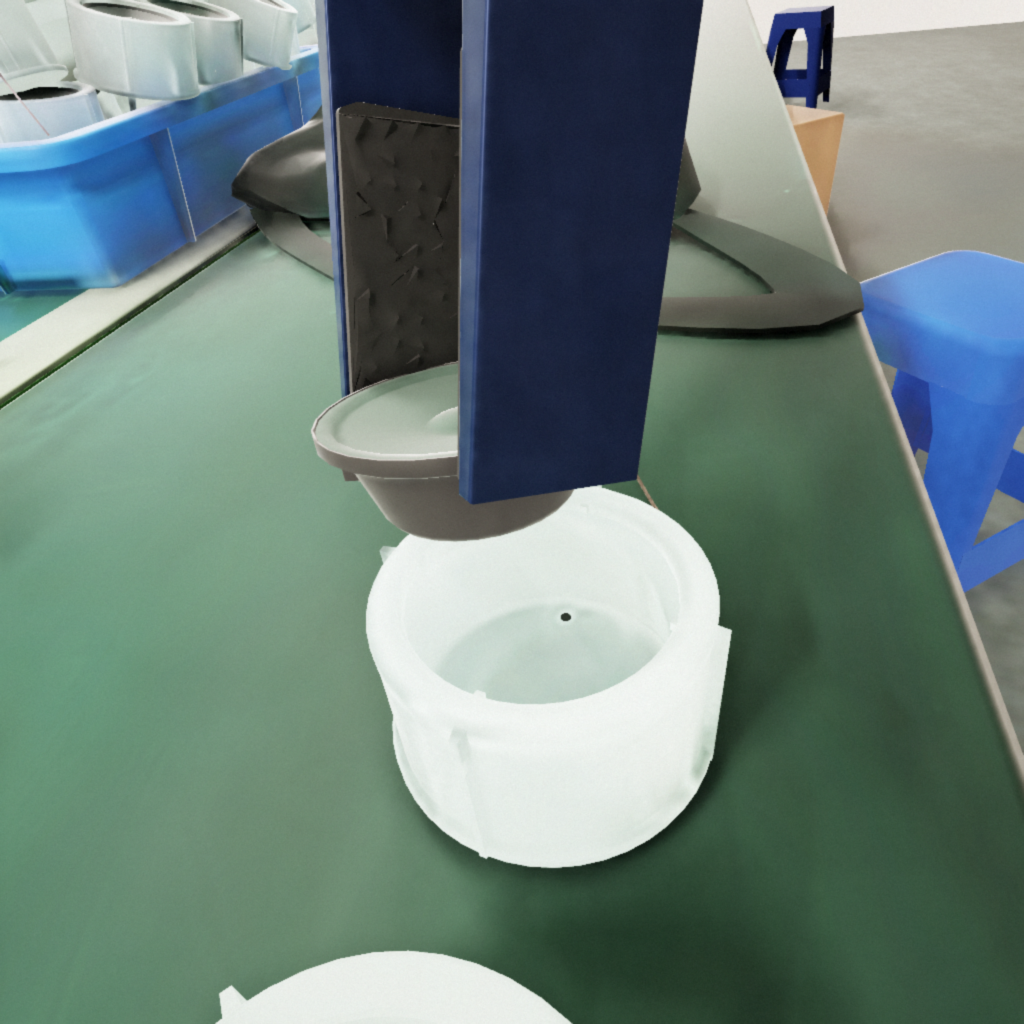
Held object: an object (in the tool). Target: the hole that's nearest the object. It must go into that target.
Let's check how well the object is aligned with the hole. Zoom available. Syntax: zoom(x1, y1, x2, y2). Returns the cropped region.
zoom(270, 220, 850, 800)
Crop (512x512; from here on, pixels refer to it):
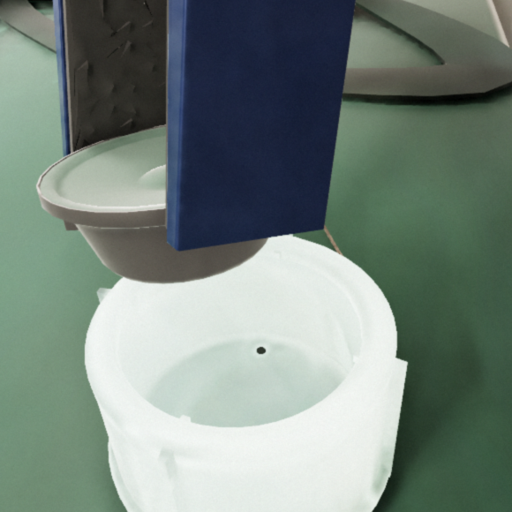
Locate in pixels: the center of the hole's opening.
x=237, y=322
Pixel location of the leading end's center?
x=187, y=248
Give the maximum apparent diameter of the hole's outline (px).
247 px
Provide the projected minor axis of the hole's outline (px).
178 px
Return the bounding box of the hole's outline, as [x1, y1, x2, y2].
[115, 247, 362, 425]
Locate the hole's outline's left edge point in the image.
x=115, y=339
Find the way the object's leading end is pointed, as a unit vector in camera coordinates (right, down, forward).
[0.14, 0.88, 0.45]
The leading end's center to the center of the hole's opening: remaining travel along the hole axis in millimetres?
12.0 mm
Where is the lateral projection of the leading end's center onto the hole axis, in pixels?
x=232, y=278
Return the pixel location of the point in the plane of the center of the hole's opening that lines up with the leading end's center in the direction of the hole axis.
x=194, y=291
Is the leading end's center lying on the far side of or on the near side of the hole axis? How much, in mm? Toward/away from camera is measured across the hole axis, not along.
far side, 11.2 mm
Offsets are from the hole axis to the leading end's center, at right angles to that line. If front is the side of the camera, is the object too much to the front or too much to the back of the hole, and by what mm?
Too much to the back, 11.2 mm.
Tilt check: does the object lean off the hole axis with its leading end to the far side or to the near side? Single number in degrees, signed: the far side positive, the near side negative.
-12
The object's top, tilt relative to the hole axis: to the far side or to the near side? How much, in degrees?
far side, 12°
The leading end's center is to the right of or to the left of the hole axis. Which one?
left
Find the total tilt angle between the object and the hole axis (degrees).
12°
